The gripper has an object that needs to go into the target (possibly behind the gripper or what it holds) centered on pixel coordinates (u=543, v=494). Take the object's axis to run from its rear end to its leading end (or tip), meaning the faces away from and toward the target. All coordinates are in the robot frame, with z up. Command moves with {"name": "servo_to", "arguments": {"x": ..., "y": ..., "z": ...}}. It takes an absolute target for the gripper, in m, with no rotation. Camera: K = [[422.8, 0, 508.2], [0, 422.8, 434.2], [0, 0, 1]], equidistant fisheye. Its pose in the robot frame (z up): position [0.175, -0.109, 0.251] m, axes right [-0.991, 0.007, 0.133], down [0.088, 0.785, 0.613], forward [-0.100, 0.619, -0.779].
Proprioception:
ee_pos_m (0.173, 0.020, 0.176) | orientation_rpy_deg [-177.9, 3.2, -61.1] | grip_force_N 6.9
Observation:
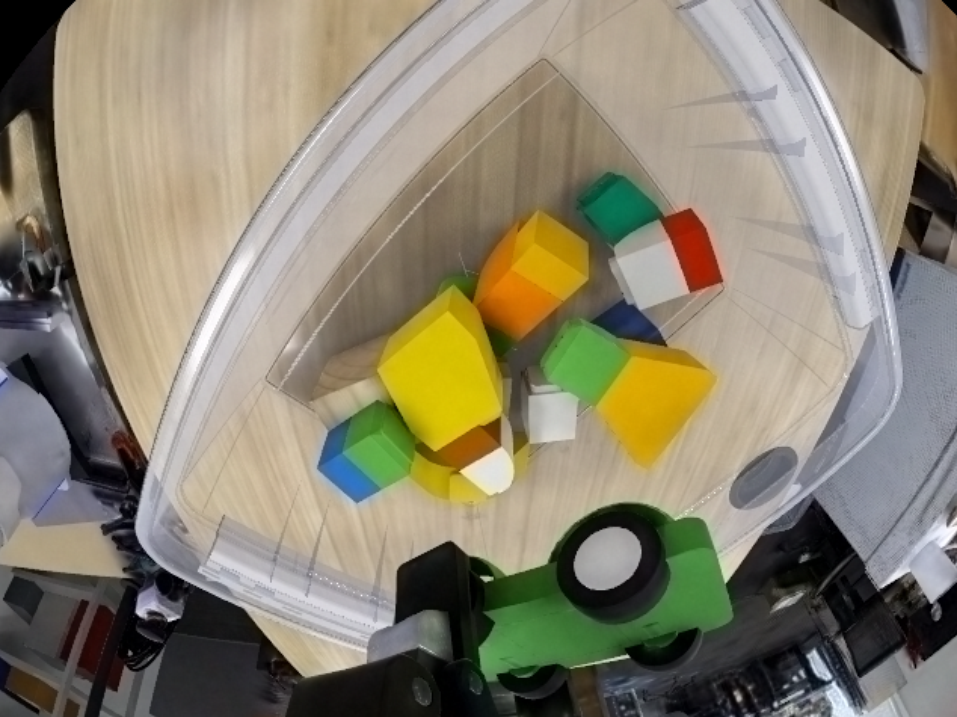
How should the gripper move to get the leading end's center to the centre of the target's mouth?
{"name": "servo_to", "arguments": {"x": 0.174, "y": 0.010, "z": 0.149}}
